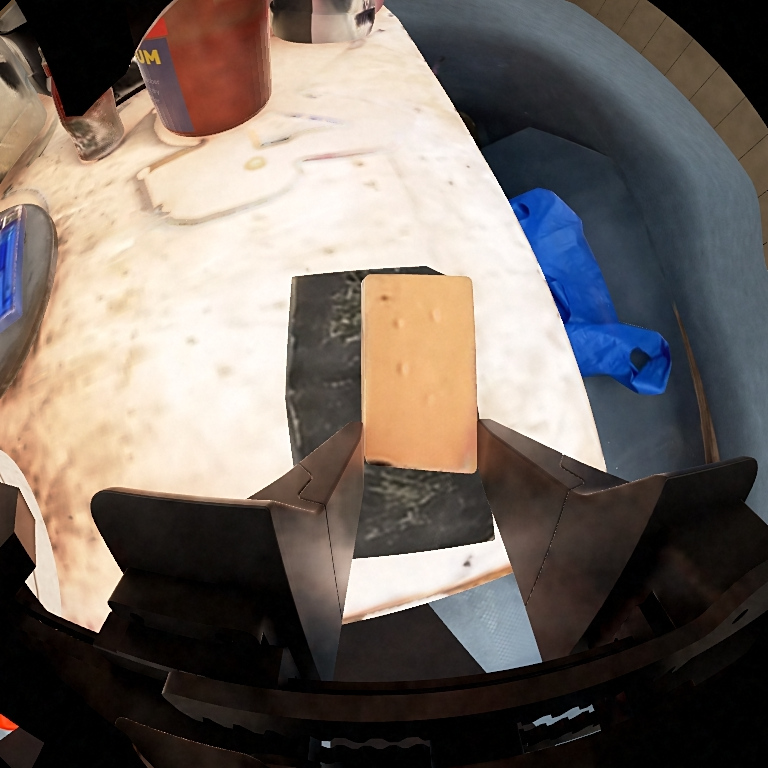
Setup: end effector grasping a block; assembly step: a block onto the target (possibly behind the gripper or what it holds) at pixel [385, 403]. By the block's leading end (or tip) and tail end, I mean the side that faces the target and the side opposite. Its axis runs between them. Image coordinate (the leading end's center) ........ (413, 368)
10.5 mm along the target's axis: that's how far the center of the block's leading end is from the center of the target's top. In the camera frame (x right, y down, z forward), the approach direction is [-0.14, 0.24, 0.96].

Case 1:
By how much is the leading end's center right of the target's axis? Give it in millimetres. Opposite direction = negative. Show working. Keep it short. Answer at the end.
Leading end at (413, 368), target at (385, 403)
Gap along the axis ≈ 10.5 mm
Pushed straight on, it lands at (406, 376)
Its miss has a component of 21.8 px right
Scale that way ≈ 2.79 px/mm
Offset = 21.8 / 2.79 = 7.8 mm
Answer: 7.8
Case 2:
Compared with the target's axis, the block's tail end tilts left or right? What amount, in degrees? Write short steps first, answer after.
Leading end at (413, 368)
10 mm back along its center line: (417, 364)
If it were straight, that would be at (420, 359)
The difference has a component of 2.4 px left
At about 3.19 px/mm, that's 2.4 / 3.19 = 0.8 mm
Its tail end leans asin(0.8 / 10) = 5° that way, so its leading end points right
Answer: Left, 5 deg
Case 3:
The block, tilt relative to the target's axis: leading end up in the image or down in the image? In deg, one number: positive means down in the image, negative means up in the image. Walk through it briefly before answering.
Leading end at (413, 368)
10 mm back along its center line: (417, 364)
If it were straight, that would be at (420, 359)
The difference has a component of 5.1 px down in the image
At about 3.13 px/mm, that's 5.1 / 3.13 = 1.6 mm
Its tail end leans asin(1.6 / 10) = 9° that way, so its leading end points up in the image
Answer: -9
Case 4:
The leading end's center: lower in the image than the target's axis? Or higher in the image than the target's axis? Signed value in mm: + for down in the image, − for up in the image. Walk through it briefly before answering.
Leading end at (413, 368), target at (385, 403)
Gap along the axis ≈ 10.5 mm
Pushed straight on, it lands at (406, 376)
Its miss has a component of 27.1 px up in the image
Scale that way ≈ 2.76 px/mm
Offset = 27.1 / 2.76 = 9.8 mm
Answer: -9.8
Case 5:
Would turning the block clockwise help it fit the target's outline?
No.
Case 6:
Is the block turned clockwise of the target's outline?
Yes.
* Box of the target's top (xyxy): [280, 265, 497, 570]
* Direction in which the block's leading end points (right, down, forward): [-0.07, 0.08, 0.99]
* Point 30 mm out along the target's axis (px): (401, 382)
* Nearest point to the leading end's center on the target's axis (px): (390, 396)
